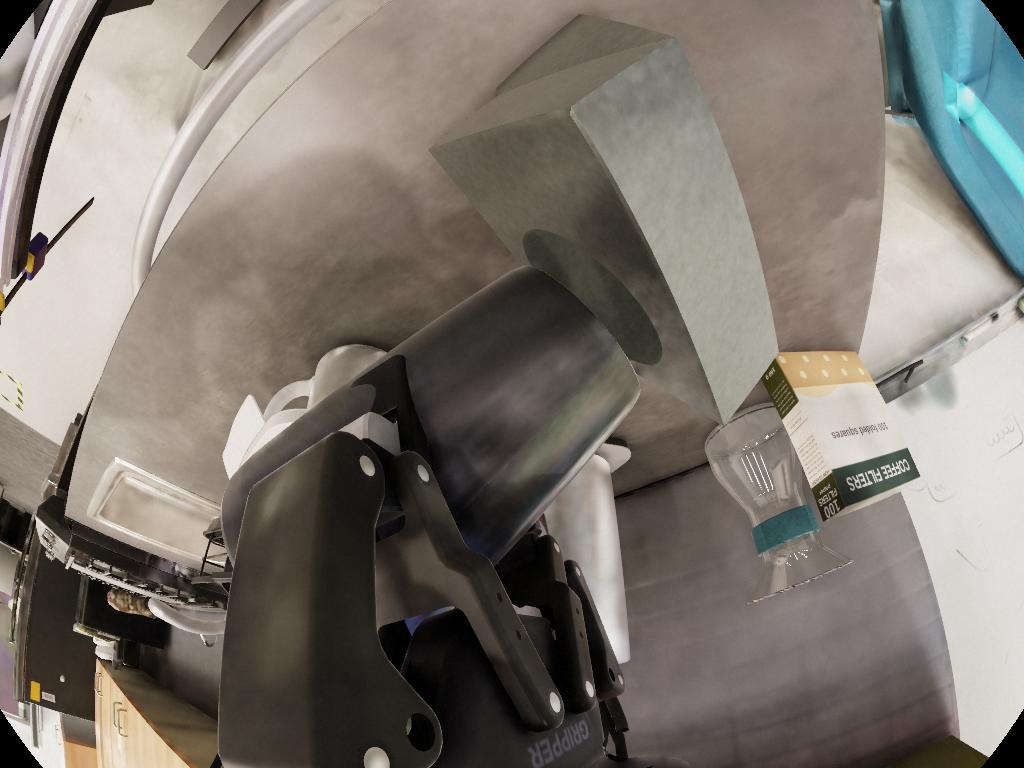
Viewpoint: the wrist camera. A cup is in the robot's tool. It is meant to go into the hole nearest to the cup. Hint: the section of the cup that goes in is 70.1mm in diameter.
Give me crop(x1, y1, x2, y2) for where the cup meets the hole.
crop(360, 40, 850, 530)
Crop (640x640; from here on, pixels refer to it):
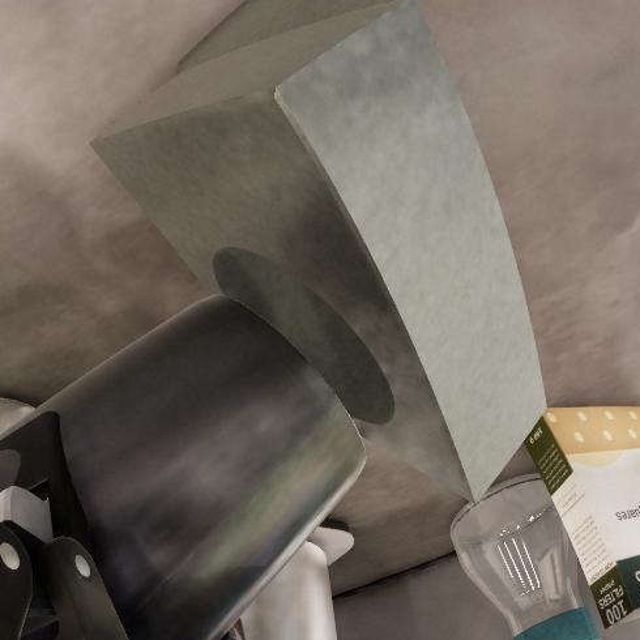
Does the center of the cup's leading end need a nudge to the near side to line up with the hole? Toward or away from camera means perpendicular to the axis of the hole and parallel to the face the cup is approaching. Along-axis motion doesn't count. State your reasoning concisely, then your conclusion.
Leading end at (286, 382), hole at (299, 339)
Gap along the axis ≈ 18.0 mm
Pushed straight in, it lands at (330, 335)
Its miss has a component of 24.8 px to the near side
Scale that way ≈ 1.11 px/mm
Offset = 24.8 / 1.11 = 22.3 mm
Answer: No
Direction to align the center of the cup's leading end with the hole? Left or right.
Left
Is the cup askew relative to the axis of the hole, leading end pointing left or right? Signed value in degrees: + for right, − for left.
4
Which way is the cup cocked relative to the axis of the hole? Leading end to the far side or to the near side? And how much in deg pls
Near side, 1 deg
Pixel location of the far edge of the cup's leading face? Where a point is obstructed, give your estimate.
(270, 396)
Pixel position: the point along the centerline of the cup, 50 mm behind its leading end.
(142, 510)
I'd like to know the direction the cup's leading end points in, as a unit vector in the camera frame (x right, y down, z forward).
[0.74, -0.67, 0.02]
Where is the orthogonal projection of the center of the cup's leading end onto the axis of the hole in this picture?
(260, 380)
